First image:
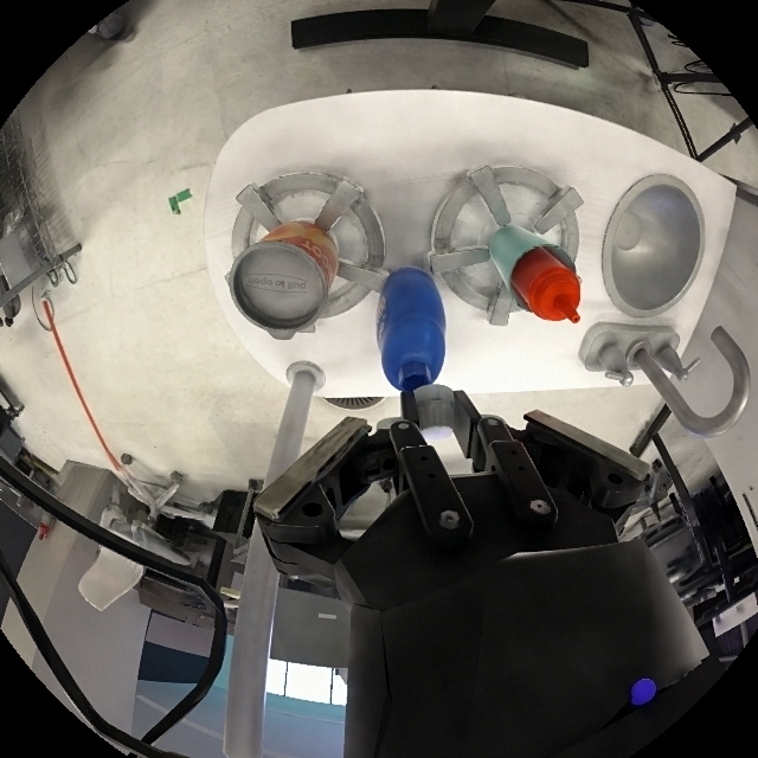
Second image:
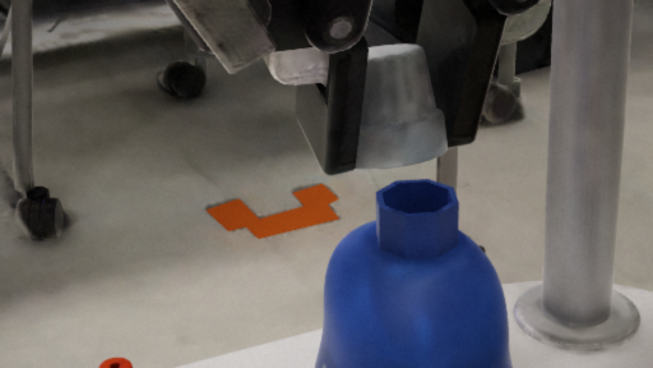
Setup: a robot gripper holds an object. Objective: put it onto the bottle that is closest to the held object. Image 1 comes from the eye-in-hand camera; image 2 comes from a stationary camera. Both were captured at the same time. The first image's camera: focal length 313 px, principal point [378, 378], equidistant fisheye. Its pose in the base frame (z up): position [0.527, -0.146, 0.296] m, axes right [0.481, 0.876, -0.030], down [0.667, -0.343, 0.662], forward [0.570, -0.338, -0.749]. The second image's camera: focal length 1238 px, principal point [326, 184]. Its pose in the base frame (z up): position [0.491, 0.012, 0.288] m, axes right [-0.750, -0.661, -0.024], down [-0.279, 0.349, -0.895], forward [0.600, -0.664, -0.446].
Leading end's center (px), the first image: [431, 395]
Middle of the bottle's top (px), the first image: [415, 384]
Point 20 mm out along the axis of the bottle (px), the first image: [417, 409]
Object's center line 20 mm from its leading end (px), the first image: [435, 427]
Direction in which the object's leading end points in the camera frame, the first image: [-0.01, -0.83, 0.56]
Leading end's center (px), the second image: [392, 156]
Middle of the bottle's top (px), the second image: [417, 197]
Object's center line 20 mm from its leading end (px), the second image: [380, 67]
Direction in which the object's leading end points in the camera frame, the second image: [0.14, 0.96, 0.23]
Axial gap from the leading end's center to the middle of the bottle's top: 13.9 mm
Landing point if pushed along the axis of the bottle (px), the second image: [392, 212]
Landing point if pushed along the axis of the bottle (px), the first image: [429, 379]
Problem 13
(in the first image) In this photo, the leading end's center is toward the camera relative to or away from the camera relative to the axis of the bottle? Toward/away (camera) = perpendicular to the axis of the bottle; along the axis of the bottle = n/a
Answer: Toward
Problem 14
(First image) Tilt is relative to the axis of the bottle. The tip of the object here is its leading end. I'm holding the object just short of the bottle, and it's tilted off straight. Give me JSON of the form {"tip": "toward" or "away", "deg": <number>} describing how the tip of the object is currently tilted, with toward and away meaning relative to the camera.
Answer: {"tip": "toward", "deg": 15}
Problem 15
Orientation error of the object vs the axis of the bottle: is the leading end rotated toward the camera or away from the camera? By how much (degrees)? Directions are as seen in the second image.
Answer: Toward, 13 degrees
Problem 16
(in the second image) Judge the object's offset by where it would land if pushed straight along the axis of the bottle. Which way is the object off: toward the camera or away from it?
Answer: Toward the camera, 7.6 mm.
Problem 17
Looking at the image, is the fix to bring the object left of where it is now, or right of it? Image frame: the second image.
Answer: The fix is to bring it right.
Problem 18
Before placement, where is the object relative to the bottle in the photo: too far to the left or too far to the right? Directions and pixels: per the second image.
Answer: It's too far to the left.
